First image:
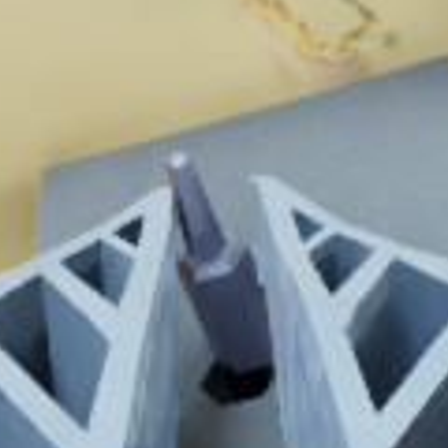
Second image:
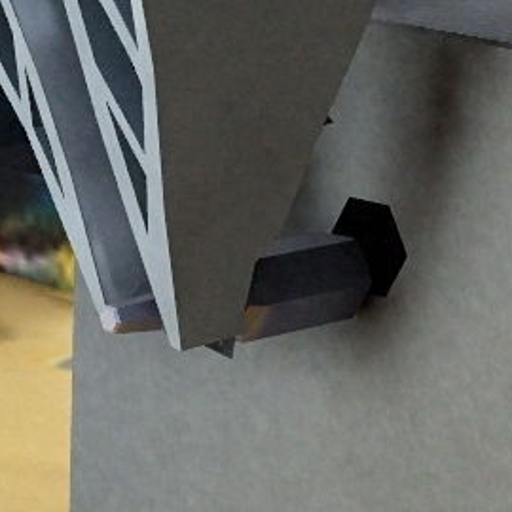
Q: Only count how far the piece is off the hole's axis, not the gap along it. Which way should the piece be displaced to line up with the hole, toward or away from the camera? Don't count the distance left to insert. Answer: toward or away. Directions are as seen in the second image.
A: toward
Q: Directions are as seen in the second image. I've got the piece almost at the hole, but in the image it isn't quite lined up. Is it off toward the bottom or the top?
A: bottom
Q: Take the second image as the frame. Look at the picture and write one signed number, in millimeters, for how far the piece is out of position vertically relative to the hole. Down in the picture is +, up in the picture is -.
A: +1.6 mm
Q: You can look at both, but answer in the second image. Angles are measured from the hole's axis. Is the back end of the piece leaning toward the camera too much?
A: Yes
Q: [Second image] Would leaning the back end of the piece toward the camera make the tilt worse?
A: Yes
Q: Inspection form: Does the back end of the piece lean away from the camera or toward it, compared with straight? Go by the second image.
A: The back end leans 2° toward the camera.
